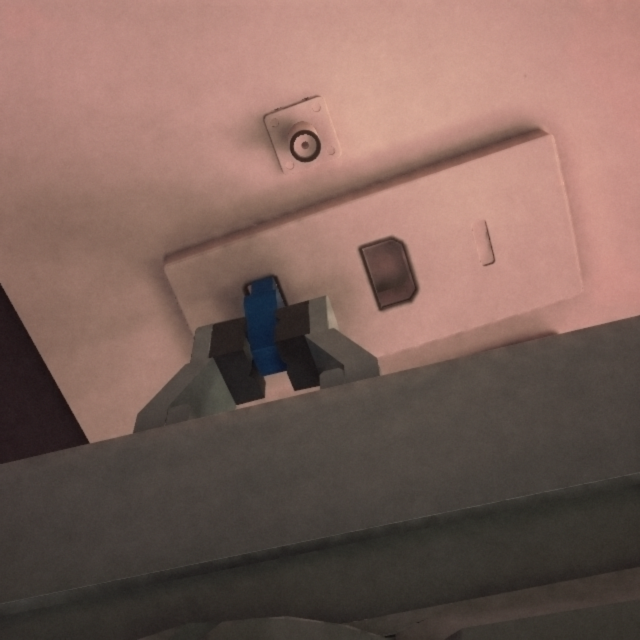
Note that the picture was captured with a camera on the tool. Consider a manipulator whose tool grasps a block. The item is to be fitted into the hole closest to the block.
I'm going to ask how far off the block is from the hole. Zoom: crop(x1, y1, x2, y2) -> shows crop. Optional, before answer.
crop(190, 230, 350, 390)
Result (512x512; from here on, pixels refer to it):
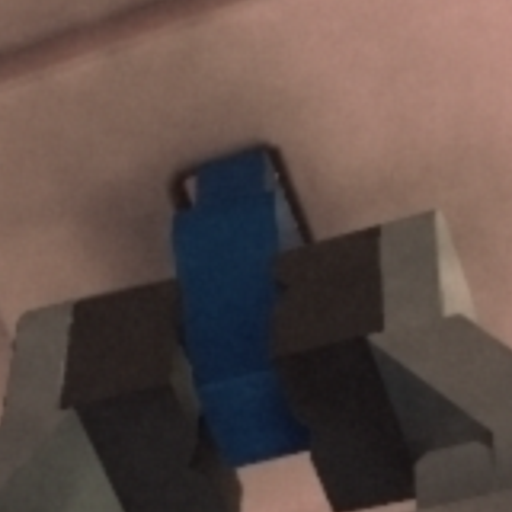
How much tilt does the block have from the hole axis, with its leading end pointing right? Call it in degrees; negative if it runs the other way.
0
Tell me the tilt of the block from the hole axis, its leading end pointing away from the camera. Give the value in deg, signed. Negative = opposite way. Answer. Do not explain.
-13
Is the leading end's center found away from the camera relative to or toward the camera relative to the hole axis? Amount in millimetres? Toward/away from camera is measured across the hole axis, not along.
toward, 4.1 mm
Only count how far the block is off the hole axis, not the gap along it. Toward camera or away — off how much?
4.1 mm toward the camera.
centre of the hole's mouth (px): (262, 261)
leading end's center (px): (263, 232)
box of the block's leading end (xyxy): [197, 147, 326, 313]
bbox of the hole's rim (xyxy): [180, 152, 341, 366]
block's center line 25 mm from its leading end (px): (260, 409)
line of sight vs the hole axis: 24°
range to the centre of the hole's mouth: 21.7 cm
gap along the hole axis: 2.7 mm
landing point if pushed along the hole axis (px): (263, 221)
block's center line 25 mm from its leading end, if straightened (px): (260, 351)
